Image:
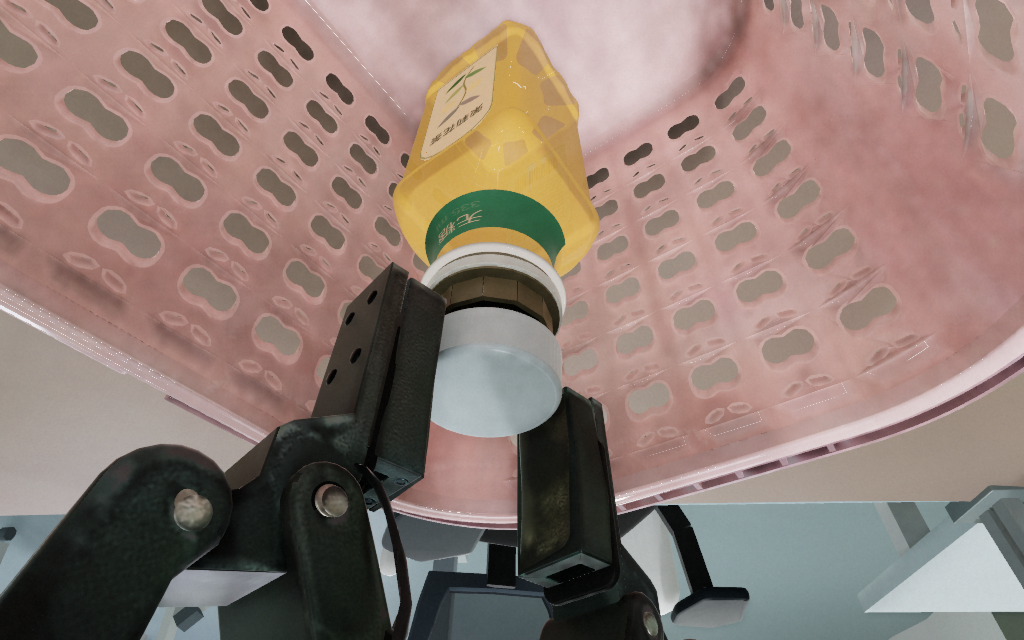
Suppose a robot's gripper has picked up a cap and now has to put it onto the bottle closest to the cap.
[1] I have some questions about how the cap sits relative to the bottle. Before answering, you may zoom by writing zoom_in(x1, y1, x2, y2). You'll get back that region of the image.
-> zoom_in(350, 250, 600, 500)
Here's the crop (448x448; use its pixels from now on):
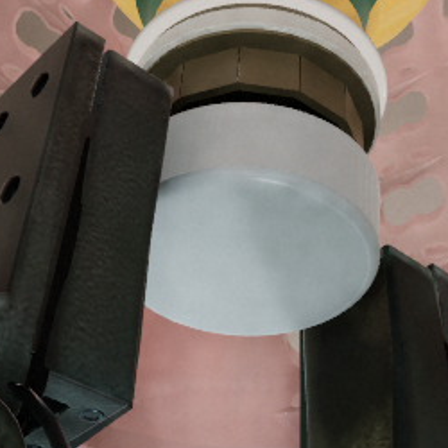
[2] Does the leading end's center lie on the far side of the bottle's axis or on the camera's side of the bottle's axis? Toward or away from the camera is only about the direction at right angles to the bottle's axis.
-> Far side
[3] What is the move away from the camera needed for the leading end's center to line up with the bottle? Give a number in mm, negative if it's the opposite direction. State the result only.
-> -3
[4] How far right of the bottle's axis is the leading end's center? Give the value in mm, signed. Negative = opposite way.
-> 0
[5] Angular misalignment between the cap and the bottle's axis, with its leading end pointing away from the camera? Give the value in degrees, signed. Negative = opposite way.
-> 0
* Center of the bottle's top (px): (251, 165)
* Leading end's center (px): (248, 195)
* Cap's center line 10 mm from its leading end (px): (245, 249)
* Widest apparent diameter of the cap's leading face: 263 px
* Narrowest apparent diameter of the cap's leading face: 172 px
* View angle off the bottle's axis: 47°
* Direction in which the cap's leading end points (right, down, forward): [0.01, -0.71, 0.70]
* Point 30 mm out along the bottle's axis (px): (241, 340)
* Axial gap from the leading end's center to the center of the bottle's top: 3 mm
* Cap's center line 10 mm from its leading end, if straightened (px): (245, 248)
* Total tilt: 0°
